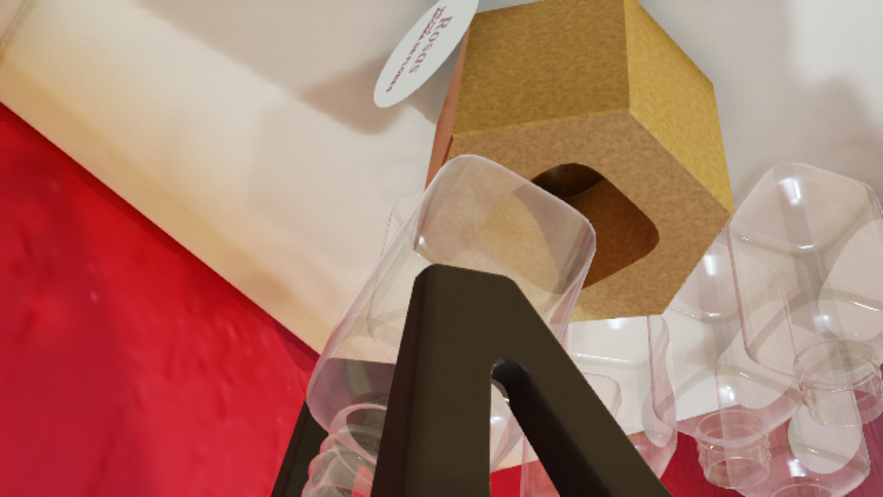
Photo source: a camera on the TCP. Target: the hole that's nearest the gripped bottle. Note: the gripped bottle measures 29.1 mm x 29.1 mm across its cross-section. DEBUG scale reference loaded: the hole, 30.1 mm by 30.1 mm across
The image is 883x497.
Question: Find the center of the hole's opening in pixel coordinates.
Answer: (565, 233)

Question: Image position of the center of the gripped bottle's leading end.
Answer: (501, 234)

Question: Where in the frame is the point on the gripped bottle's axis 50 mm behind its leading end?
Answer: (383, 461)

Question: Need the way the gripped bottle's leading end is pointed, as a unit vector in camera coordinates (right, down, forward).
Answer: [0.36, -0.60, 0.72]

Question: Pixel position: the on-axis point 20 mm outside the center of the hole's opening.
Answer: (564, 310)

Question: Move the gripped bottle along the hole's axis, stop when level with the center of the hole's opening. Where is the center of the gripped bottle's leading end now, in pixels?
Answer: (508, 161)

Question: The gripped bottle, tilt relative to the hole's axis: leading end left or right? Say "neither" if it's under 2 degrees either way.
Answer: Right

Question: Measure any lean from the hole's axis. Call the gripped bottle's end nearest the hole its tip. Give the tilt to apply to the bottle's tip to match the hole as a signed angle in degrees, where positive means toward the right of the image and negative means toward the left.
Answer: -14°

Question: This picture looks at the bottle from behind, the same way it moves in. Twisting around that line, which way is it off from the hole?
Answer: Counterclockwise.

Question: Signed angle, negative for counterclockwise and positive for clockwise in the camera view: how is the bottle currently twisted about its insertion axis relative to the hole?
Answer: -23°

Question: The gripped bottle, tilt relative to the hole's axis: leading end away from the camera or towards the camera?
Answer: Away

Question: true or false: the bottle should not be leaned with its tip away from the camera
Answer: true

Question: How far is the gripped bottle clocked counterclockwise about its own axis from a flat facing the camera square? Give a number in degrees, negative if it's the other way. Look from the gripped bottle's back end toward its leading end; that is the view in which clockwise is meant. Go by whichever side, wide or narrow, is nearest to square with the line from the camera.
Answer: -4

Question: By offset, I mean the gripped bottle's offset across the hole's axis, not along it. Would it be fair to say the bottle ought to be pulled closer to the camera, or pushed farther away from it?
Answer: pushed

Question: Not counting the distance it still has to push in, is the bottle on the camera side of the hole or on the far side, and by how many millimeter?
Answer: On the camera side, 18 mm.
